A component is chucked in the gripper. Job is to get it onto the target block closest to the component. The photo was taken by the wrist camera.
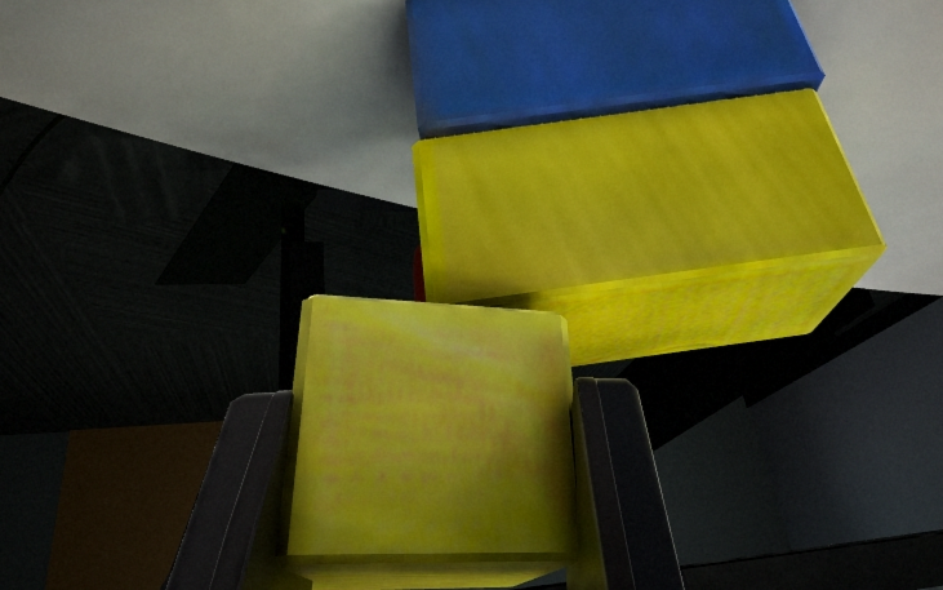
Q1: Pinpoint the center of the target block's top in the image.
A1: (645, 324)
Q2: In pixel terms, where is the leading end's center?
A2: (423, 350)
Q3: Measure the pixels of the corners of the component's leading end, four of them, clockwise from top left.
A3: (302, 290), (570, 309), (507, 393), (303, 384)
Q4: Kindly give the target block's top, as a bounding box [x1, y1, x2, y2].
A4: [425, 246, 896, 385]
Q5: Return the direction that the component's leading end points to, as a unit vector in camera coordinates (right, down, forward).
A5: [-0.04, -0.88, 0.47]
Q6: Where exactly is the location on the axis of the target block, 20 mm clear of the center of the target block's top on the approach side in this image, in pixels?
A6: (680, 464)
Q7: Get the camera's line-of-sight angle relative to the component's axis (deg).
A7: 67
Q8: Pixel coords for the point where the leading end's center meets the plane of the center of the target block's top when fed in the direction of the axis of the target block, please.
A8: (421, 332)
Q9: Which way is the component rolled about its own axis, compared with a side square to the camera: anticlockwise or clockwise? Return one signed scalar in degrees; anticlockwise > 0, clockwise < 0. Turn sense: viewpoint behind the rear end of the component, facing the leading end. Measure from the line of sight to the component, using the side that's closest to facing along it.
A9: -8
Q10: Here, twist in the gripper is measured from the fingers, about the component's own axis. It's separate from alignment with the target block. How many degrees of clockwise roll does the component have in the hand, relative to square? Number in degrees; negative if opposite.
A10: 12
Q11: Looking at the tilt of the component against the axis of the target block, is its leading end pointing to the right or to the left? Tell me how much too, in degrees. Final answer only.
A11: 5° right
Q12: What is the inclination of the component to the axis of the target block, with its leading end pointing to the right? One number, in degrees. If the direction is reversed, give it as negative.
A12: 5
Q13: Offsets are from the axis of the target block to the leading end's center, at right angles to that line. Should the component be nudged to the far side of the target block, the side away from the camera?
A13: Yes
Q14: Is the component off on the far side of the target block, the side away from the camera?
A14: No
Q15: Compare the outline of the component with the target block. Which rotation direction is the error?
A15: Clockwise
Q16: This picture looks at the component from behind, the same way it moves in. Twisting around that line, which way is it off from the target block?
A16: Clockwise.
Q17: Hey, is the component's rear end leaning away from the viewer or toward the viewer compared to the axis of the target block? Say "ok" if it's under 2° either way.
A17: ok
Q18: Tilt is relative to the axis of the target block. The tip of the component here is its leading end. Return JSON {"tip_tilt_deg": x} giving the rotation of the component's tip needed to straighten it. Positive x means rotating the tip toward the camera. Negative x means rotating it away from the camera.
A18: {"tip_tilt_deg": 2}
